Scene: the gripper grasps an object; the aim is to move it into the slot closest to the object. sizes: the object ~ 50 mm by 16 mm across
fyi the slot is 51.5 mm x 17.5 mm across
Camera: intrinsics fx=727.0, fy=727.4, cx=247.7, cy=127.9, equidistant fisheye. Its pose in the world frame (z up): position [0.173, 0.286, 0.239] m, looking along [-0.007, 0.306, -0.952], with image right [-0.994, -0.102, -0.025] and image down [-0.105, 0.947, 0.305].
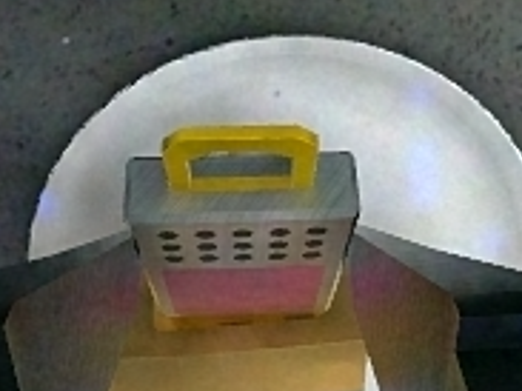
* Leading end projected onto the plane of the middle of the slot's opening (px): (245, 298)
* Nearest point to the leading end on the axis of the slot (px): (234, 291)
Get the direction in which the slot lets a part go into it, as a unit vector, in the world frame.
[-0.18, 0.81, -0.55]
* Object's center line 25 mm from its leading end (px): (243, 260)
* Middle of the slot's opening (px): (236, 298)
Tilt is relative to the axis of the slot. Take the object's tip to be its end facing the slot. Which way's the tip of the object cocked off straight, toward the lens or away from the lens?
Away
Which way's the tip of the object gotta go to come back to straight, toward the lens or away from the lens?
Toward
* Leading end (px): (244, 291)
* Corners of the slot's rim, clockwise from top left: (154, 280), (318, 265), (323, 316), (152, 331)
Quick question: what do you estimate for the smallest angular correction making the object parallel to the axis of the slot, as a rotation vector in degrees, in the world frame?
[7, 5, 5]
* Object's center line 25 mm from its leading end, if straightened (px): (233, 250)
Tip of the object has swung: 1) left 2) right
1
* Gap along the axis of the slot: 5 mm
